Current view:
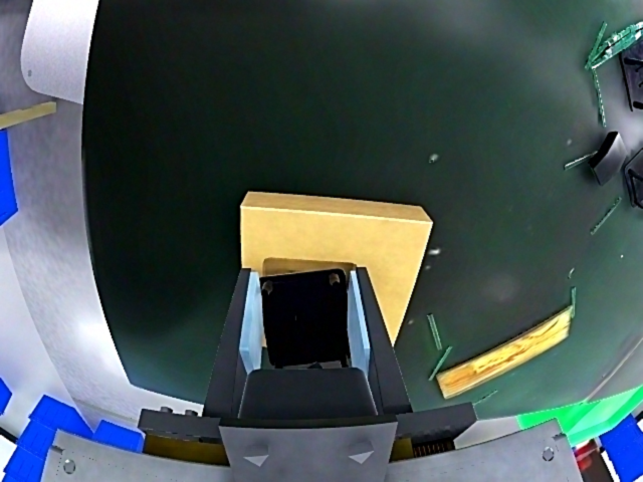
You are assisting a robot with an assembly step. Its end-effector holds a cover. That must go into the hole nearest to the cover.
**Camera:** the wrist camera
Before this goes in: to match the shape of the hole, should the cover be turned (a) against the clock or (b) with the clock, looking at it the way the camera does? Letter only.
b
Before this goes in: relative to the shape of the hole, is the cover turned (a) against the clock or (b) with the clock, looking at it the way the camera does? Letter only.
a
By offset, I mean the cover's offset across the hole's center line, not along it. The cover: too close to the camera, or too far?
Too far
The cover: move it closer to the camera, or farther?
Closer
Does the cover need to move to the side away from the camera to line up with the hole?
No
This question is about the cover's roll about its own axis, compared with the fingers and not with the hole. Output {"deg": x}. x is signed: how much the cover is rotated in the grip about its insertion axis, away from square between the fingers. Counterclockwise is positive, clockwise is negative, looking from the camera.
{"deg": 6}
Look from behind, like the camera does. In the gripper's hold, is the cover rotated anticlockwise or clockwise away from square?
It's rotated anticlockwise by 6 degrees.
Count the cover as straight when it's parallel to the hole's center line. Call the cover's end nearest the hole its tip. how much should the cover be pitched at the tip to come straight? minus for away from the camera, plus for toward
+25°
